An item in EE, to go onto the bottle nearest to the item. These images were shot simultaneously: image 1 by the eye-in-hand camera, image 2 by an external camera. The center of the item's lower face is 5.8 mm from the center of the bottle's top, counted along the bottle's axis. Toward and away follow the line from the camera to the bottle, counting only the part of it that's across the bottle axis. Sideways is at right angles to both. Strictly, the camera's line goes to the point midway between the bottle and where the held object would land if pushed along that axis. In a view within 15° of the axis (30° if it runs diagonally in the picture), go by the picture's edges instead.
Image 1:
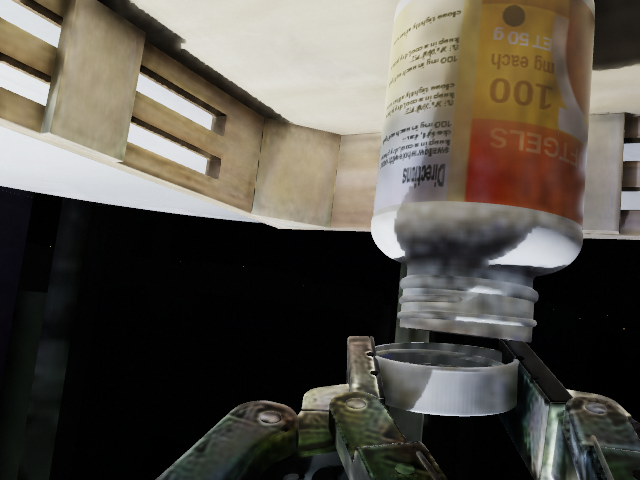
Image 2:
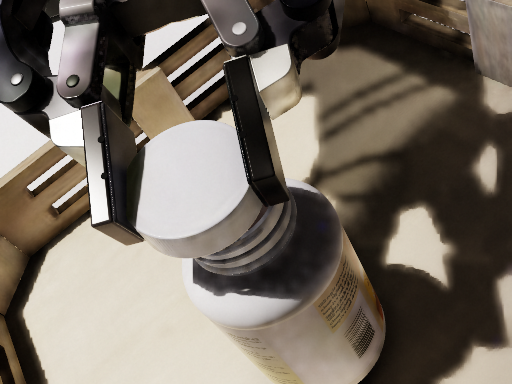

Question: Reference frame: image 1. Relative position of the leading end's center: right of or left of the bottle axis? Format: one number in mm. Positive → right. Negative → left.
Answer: -5.4

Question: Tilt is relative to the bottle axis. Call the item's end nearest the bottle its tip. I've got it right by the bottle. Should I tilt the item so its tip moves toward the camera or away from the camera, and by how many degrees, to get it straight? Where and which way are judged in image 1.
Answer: Tip away from the camera, 8°

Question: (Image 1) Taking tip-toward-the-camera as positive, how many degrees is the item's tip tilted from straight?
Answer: 8 degrees
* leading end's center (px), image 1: [441, 353]
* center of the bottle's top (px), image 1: [463, 334]
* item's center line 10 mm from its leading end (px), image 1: [440, 390]
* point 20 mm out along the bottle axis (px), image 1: [457, 410]
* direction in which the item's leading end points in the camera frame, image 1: [0.02, -1.00, 0.03]
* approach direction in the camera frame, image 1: [0.12, -0.98, 0.14]
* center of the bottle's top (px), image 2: [224, 199]
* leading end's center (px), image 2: [200, 197]
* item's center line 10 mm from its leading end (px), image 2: [187, 178]
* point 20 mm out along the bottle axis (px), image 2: [194, 156]
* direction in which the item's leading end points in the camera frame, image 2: [0.28, 0.54, 0.80]
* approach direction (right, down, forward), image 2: [0.38, 0.60, 0.70]
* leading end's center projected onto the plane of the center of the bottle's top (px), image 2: [209, 208]
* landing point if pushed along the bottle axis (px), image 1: [443, 332]

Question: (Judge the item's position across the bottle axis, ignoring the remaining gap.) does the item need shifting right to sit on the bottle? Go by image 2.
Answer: yes

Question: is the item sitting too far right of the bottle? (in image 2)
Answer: no

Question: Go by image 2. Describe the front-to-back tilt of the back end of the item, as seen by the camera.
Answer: Leaning toward the camera

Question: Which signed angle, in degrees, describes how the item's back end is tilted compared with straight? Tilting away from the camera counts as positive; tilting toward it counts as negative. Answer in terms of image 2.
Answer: -8°
